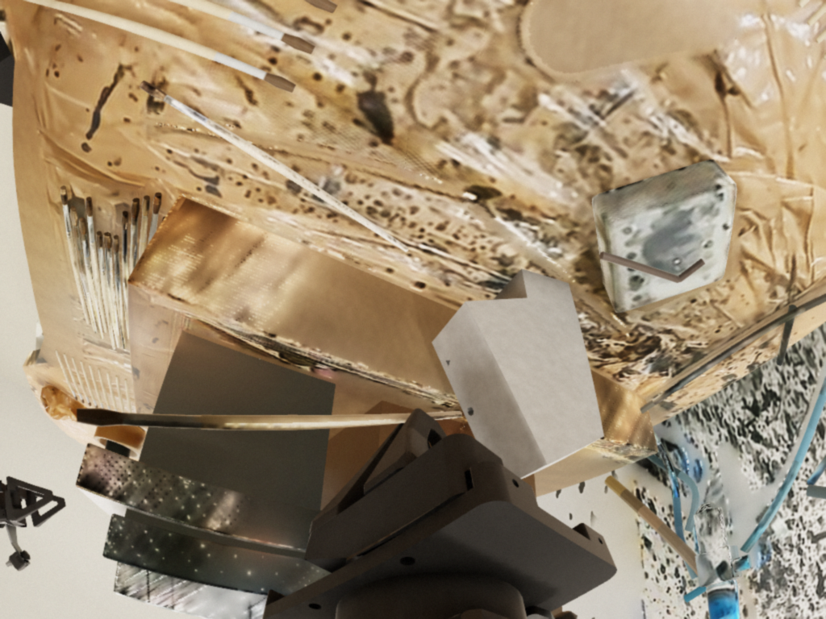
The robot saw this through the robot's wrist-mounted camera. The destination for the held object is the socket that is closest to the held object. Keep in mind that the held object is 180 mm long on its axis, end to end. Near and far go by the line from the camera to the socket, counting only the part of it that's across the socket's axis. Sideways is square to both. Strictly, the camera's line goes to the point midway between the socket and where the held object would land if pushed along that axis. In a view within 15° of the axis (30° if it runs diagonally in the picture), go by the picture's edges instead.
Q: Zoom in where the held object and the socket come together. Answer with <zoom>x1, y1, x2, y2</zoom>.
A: <zoom>410, 370, 510, 470</zoom>
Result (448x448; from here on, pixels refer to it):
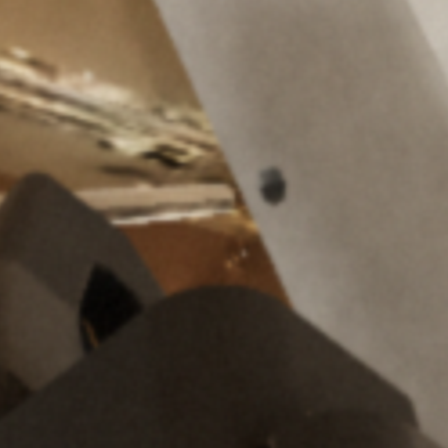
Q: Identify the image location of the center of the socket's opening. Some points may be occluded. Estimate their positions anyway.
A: (271, 185)
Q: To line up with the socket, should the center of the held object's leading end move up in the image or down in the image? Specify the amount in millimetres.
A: 0.2 mm up
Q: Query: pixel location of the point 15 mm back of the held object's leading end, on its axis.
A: (146, 204)
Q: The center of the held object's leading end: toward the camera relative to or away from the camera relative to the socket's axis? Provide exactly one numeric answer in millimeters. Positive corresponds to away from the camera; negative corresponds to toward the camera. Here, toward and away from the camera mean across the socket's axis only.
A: -0.4
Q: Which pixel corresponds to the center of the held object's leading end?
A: (228, 197)
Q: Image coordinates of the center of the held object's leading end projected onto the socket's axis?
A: (225, 197)
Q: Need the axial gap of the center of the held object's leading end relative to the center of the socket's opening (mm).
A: 7.3
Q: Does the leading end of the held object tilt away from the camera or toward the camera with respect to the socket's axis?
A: away
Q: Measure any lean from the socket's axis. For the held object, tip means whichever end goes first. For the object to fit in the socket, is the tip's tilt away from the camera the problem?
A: Yes
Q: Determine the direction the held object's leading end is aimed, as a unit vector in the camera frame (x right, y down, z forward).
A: [0.71, 0.13, 0.69]
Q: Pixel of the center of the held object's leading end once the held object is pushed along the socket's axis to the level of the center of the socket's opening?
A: (274, 185)
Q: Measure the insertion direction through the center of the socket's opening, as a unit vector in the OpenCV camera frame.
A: [0.84, -0.05, 0.54]
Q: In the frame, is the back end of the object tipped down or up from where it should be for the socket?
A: up
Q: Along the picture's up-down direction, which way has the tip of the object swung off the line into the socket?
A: Downward
